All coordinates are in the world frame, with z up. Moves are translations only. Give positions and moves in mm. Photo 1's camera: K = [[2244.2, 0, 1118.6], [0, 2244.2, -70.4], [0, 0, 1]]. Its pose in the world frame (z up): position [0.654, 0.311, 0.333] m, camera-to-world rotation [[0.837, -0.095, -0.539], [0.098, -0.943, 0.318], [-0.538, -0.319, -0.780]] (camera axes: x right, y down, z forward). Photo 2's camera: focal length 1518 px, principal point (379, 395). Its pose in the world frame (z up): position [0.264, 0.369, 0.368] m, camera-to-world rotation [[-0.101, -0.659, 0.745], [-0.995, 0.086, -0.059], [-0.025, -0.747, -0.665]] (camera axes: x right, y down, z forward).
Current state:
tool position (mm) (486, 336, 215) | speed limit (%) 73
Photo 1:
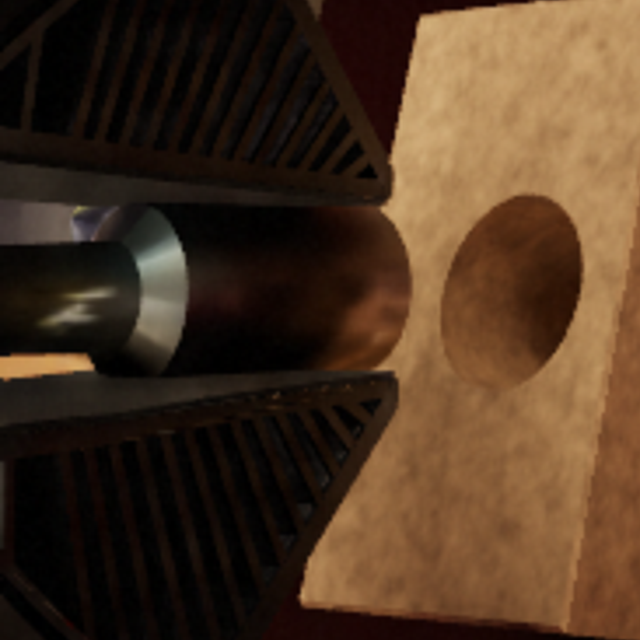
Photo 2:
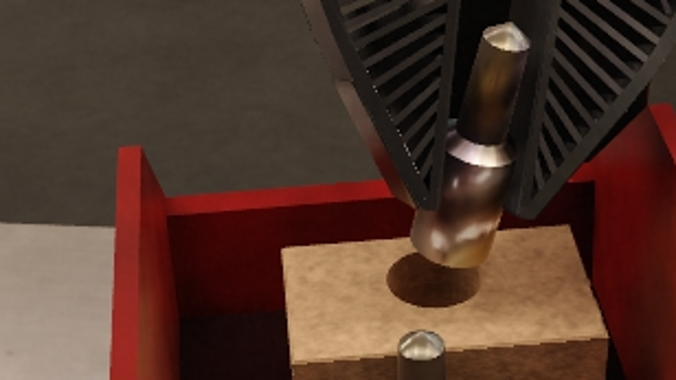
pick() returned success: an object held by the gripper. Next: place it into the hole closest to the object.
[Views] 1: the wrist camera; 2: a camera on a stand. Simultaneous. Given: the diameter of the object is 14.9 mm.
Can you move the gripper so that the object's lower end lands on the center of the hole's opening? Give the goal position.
(492, 338, 203)
